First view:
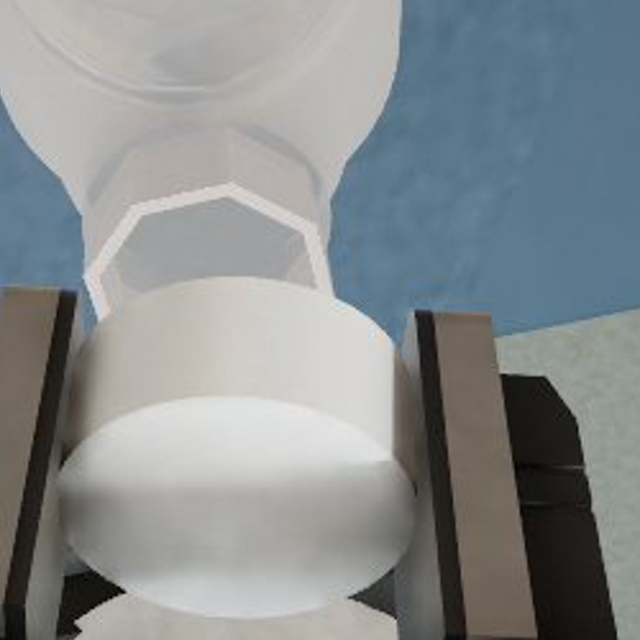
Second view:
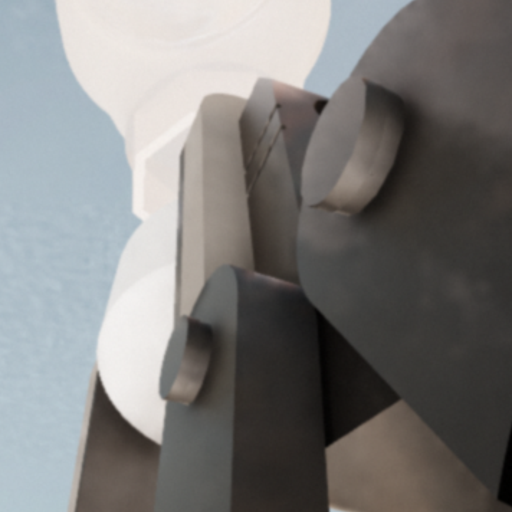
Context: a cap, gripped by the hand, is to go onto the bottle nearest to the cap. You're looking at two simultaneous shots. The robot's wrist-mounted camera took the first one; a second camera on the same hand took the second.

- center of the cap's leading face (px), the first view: (239, 396)
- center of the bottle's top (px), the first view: (210, 290)
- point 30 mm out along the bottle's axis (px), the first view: (223, 497)
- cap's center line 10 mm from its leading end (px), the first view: (235, 485)
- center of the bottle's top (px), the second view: (218, 186)
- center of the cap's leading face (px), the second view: (241, 295)
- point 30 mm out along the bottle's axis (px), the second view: (245, 356)
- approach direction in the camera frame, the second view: [0.00, -0.66, 0.75]
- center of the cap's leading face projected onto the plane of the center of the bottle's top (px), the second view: (225, 199)
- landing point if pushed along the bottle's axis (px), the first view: (229, 276)
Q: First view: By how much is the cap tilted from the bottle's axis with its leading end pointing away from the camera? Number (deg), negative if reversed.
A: -10
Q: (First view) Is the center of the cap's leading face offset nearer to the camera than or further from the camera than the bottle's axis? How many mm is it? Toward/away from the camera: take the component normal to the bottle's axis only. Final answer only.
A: 1.6 mm nearer
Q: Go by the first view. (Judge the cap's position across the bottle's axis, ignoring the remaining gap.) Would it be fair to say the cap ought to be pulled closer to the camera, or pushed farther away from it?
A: pushed
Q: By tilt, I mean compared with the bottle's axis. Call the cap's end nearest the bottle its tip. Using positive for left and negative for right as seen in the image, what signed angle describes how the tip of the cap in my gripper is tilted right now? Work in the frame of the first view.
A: -5°
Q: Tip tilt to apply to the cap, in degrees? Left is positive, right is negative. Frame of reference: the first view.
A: +5°
